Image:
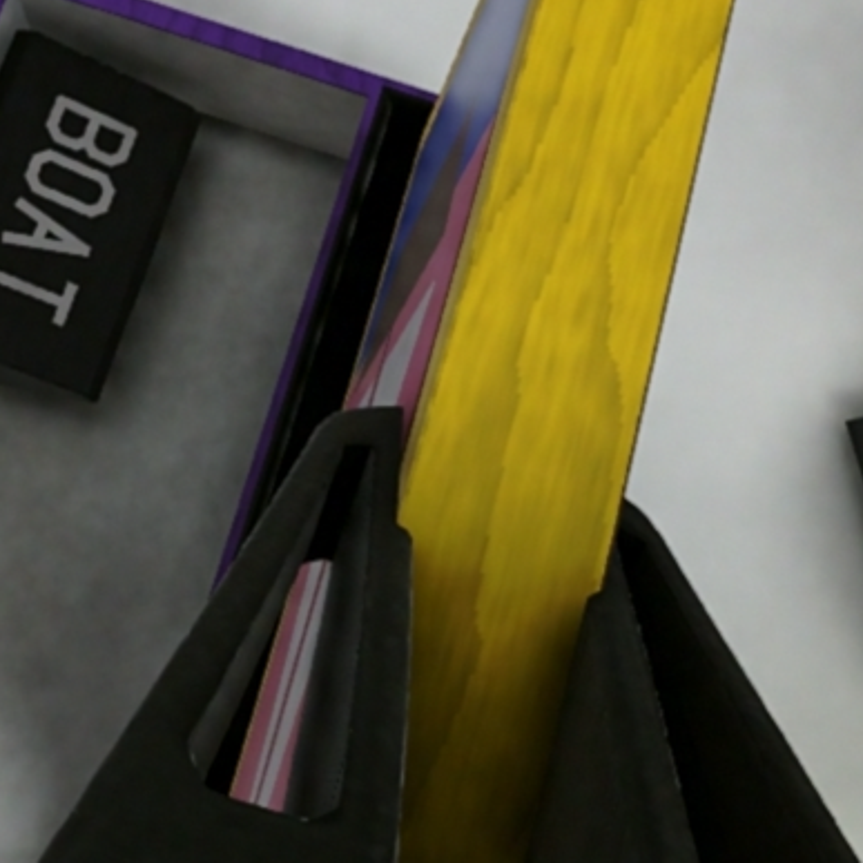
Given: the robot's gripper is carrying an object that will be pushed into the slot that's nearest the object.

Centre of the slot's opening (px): (316, 560)
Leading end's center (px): (339, 584)
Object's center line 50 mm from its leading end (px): (378, 562)
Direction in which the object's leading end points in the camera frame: [-0.13, 0.25, 0.96]
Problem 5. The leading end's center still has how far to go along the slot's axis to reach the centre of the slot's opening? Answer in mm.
Hard to tell from nearly end-on: probably 0 to 23 mm. A look from the side would settle it.
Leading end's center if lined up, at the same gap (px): (321, 559)
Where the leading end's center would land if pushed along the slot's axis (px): (334, 584)
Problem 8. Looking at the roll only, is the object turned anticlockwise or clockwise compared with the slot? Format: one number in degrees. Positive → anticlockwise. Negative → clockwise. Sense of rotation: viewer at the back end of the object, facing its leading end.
1
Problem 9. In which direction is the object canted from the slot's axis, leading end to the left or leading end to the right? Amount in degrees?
Left, 1°
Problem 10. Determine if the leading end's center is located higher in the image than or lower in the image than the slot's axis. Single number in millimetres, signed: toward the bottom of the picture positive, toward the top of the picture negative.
4.3
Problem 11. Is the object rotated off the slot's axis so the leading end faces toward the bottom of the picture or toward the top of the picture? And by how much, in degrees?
Down, 4°
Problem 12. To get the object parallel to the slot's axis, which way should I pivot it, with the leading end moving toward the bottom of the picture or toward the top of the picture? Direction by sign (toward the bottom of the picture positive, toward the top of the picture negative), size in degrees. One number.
-4
